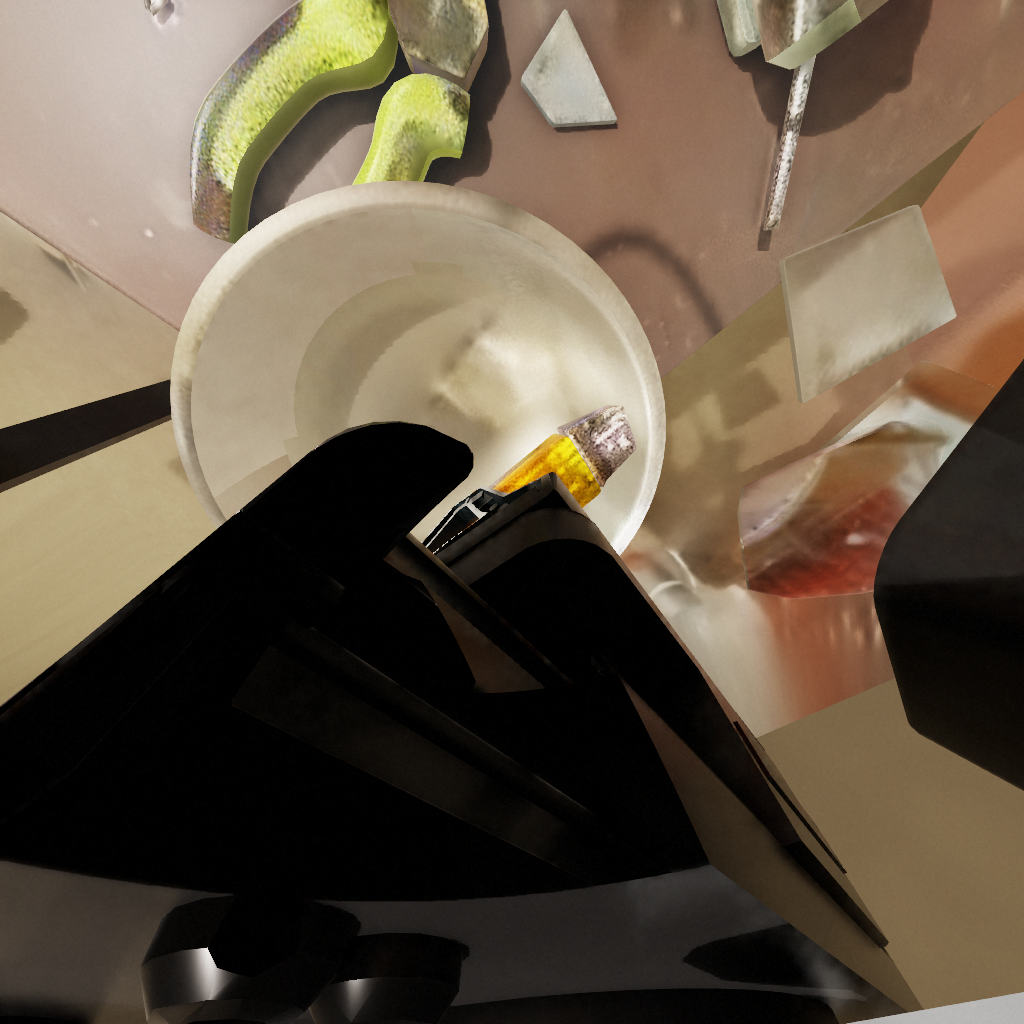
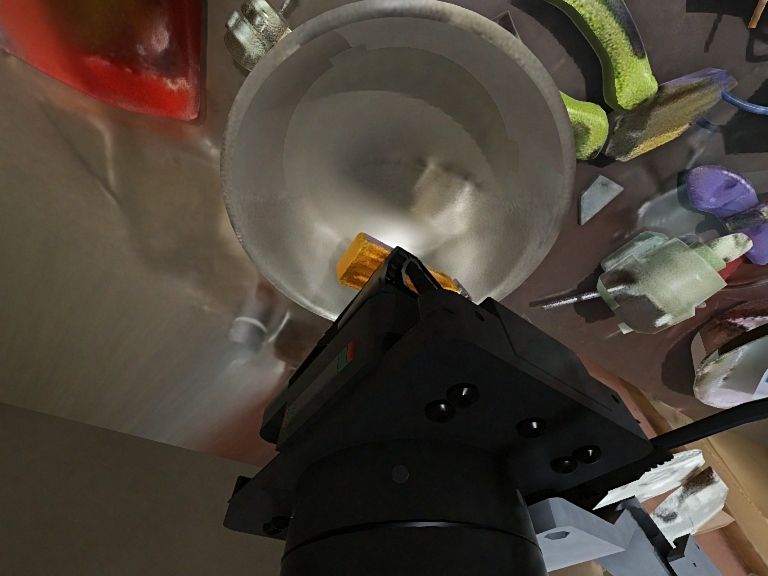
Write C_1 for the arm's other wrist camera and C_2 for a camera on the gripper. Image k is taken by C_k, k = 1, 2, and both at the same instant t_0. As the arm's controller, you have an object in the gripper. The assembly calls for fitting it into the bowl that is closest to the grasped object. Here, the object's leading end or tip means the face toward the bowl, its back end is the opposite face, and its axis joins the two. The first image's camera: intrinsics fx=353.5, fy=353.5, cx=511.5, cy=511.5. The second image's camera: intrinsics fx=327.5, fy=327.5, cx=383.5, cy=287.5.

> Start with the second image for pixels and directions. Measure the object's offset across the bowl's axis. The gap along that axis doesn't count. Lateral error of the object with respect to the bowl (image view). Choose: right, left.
Right
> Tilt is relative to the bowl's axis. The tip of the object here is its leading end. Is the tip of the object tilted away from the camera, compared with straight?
No
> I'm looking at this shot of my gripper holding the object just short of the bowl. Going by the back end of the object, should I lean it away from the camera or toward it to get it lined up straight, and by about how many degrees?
Toward the camera, 3°
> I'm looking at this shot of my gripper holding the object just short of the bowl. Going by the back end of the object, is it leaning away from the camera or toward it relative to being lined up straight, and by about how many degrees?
Away from the camera, 3°
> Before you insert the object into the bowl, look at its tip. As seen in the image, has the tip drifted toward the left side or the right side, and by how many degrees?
The left side, 15 degrees
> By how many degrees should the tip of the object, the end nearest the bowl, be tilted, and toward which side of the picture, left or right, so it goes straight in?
15° to the right
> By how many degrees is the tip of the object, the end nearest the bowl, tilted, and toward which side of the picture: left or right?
15° to the left
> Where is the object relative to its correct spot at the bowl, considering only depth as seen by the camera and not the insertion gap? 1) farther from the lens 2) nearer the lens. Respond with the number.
1
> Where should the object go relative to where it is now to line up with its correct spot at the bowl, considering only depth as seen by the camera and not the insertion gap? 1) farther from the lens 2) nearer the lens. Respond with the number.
2
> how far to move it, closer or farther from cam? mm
closer, 28.8 mm
